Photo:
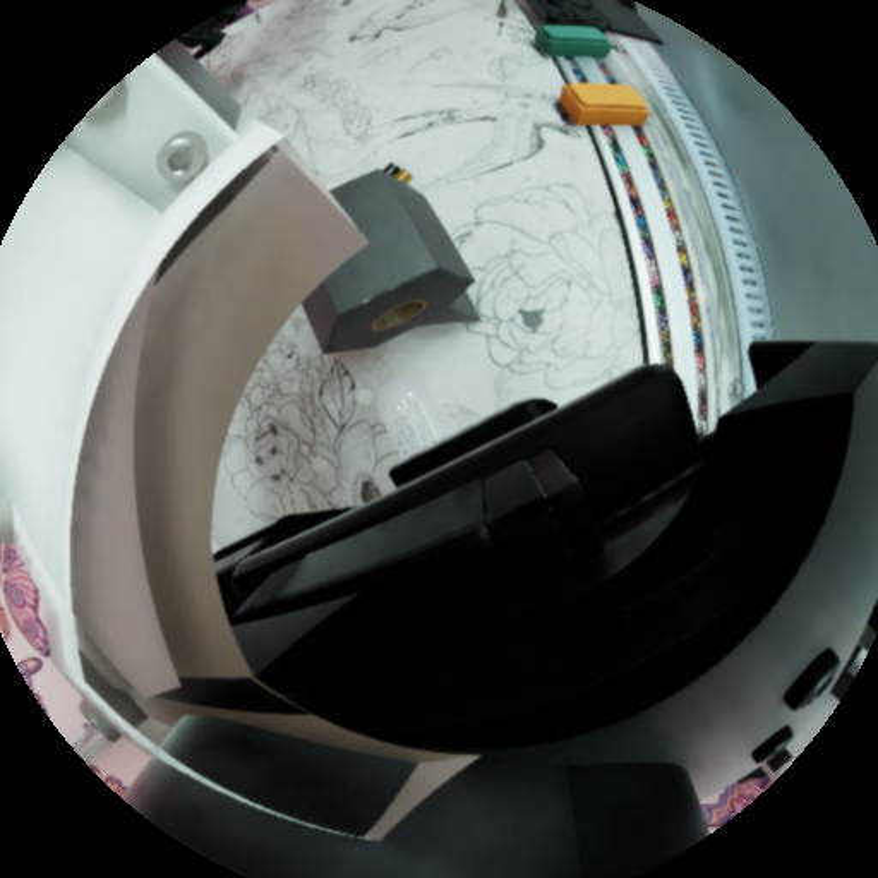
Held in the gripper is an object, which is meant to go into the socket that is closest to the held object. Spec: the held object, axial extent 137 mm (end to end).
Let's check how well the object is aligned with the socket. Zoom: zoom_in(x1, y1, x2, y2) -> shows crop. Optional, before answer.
zoom_in(230, 210, 480, 460)
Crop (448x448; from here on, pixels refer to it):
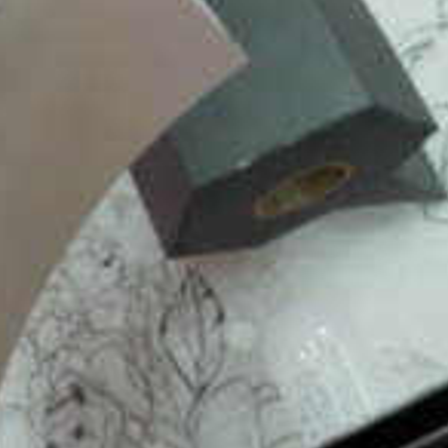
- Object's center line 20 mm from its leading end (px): [341, 404]
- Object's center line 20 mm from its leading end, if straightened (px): [340, 404]

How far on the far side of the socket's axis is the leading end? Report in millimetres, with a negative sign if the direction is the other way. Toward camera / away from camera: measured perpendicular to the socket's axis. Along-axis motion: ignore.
-6.4

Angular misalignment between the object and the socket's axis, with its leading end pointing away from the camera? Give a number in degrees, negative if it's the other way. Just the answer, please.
+4.4
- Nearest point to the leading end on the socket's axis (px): [348, 285]
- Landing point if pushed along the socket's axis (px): [245, 207]

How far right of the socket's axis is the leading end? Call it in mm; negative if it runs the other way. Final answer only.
-11.4

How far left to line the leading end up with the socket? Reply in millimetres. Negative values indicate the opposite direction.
-11.4
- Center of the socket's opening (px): [302, 190]
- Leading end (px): [292, 307]
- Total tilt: 4.6°
